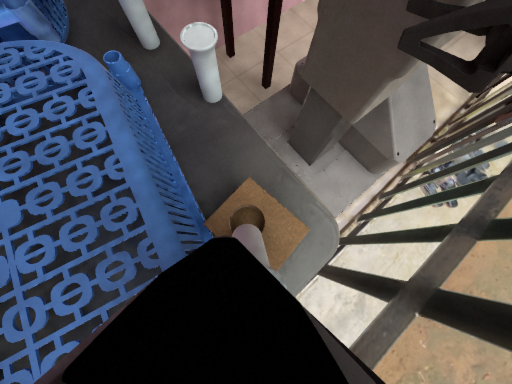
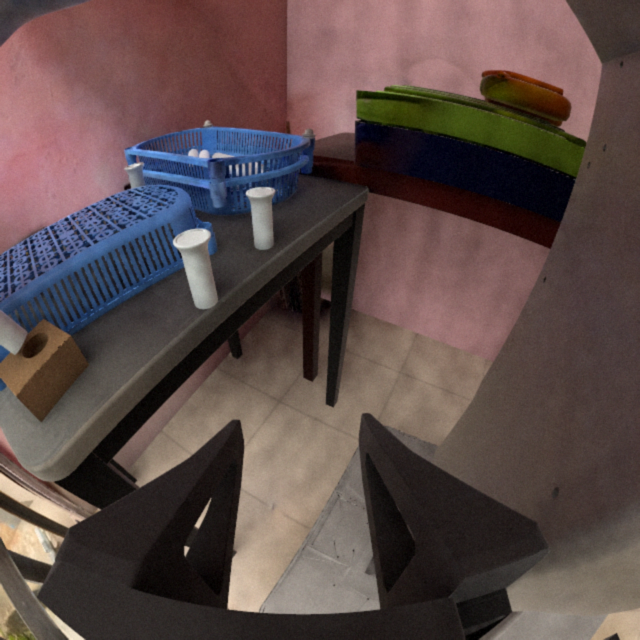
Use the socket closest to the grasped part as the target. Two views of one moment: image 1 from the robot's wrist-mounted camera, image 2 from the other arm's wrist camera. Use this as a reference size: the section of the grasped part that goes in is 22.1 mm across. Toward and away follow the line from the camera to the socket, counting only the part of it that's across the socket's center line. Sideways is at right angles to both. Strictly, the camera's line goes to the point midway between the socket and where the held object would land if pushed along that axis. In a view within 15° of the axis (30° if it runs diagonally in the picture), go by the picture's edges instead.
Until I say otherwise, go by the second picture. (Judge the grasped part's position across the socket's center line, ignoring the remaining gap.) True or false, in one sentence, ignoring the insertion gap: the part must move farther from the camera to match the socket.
False, it must not move farther from the camera.

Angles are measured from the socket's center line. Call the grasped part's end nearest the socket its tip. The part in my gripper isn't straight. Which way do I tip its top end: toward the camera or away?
Toward the camera.

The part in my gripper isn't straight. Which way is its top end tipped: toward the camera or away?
Away from the camera.

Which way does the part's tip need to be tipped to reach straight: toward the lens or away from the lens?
Away from the lens, by 15°.

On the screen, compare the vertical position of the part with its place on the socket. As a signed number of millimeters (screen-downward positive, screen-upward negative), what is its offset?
+9 mm

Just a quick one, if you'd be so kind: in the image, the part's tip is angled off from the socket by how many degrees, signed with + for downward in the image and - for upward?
-19°

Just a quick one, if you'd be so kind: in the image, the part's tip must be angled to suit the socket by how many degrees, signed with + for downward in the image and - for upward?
+19°

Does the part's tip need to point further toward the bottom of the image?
Yes
